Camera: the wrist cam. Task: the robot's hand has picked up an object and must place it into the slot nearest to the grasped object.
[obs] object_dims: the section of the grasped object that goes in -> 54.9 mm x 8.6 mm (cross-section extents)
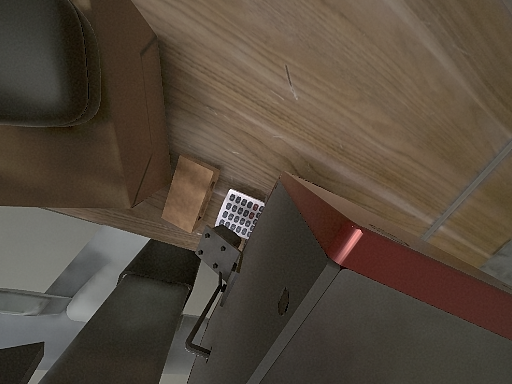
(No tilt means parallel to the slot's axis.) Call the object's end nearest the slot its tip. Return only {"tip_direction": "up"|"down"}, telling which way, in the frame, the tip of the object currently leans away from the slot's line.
{"tip_direction": "down"}

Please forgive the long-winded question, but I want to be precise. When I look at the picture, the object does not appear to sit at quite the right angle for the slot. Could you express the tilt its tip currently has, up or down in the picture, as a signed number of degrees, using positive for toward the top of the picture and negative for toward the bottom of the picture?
-5°

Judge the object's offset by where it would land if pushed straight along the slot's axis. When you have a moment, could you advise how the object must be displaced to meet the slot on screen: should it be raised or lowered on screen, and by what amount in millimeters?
Lowered, 2.4 mm

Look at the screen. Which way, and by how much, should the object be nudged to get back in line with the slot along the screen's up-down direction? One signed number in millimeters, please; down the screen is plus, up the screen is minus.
+2.4 mm

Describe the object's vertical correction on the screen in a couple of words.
Move it down

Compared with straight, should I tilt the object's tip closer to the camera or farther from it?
Farther from the camera.
